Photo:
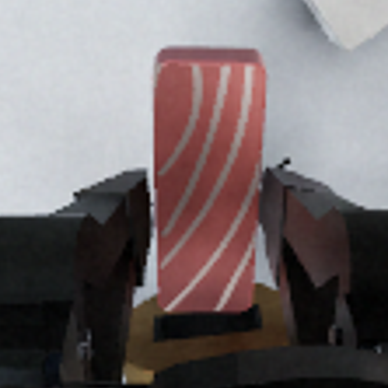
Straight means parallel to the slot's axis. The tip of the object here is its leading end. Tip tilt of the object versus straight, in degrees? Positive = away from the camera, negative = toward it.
+12°
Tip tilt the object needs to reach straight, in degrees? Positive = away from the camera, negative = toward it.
-12°
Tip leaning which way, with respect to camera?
Away from the camera.
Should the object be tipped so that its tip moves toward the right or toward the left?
Its tip should move toward the right.
